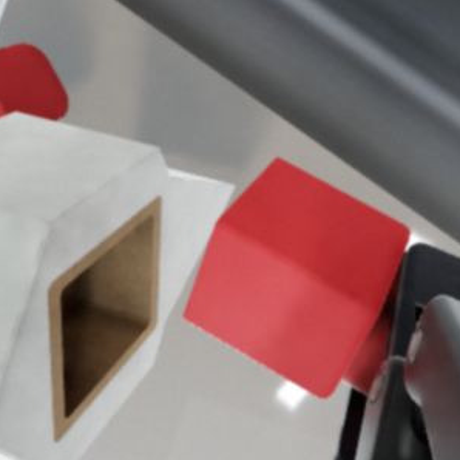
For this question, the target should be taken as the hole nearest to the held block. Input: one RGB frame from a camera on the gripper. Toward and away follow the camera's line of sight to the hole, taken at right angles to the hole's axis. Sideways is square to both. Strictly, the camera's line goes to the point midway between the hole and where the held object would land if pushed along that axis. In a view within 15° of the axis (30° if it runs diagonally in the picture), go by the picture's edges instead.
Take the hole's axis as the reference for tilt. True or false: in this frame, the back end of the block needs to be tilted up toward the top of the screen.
True
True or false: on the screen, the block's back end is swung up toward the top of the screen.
False
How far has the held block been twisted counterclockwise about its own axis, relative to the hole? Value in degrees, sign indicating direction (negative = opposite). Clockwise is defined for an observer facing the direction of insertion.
5
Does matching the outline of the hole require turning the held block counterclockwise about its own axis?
No
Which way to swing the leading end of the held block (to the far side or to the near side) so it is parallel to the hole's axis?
Far side
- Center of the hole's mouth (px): [112, 309]
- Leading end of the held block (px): [231, 234]
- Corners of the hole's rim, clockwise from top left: [60, 290], [153, 211], [150, 323], [64, 421]
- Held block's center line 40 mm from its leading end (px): [380, 317]
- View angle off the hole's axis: 64°
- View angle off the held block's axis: 79°
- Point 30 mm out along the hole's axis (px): [226, 345]
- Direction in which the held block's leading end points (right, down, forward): [-0.88, -0.46, 0.12]
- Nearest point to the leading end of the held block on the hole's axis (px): [202, 338]
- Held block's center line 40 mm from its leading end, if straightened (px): [394, 278]
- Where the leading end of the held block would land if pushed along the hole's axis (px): [142, 209]
